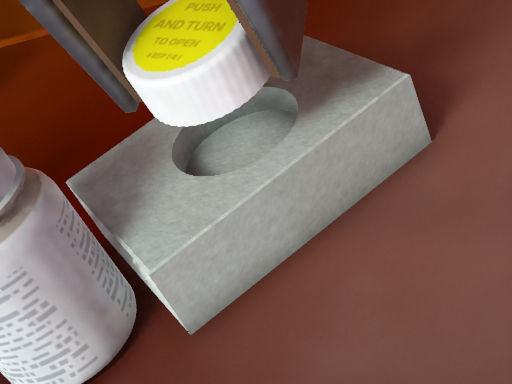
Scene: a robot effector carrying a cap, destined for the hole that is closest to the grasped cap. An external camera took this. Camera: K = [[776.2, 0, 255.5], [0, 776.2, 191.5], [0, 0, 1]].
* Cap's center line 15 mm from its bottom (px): (185, 29)
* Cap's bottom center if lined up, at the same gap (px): (197, 59)
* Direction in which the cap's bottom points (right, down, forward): [0.40, 0.62, 0.67]
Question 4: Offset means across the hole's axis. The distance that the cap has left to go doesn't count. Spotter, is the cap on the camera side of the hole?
Yes
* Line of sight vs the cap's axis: 57°
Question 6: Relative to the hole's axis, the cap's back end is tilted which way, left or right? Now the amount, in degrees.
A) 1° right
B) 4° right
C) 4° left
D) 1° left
C
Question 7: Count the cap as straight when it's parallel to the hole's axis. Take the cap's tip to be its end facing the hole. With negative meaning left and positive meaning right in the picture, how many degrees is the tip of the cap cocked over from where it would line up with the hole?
4°
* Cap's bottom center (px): (212, 73)
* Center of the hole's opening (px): (233, 129)
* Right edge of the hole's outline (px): (294, 97)
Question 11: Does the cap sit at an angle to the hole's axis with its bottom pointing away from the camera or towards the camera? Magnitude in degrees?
Away, 7°
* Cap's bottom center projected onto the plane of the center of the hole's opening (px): (249, 145)
